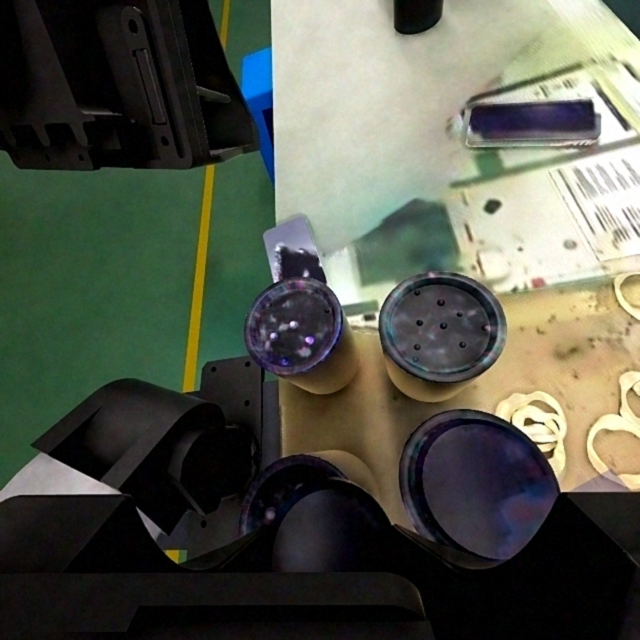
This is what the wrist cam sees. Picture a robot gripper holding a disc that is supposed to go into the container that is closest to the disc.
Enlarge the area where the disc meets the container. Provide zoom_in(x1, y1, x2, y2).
zoom_in(150, 320, 470, 640)
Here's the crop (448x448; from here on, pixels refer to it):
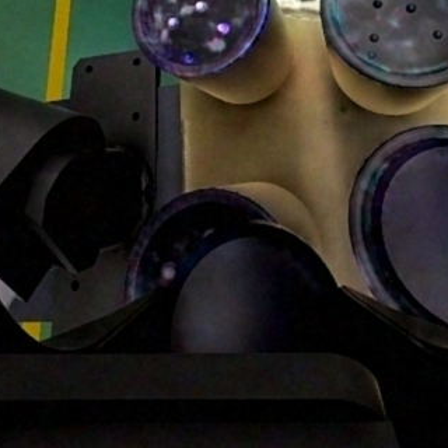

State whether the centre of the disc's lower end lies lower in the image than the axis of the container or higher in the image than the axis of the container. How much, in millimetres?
lower, 3 mm

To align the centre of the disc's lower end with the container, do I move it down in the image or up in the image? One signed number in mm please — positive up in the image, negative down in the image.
3

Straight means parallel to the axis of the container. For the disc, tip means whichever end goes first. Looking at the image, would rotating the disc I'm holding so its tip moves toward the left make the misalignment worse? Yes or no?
Yes

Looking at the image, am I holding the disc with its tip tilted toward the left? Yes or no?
Yes

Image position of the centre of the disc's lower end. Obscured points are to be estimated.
[253, 315]

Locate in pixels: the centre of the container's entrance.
[208, 294]

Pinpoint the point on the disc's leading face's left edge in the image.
[168, 314]

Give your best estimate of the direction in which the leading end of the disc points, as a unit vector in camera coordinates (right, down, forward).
[0.00, 0.40, 0.92]

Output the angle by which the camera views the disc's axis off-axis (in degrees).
14 deg

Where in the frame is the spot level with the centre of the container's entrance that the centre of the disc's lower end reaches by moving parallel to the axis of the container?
[258, 307]

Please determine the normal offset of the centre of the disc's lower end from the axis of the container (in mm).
19 mm
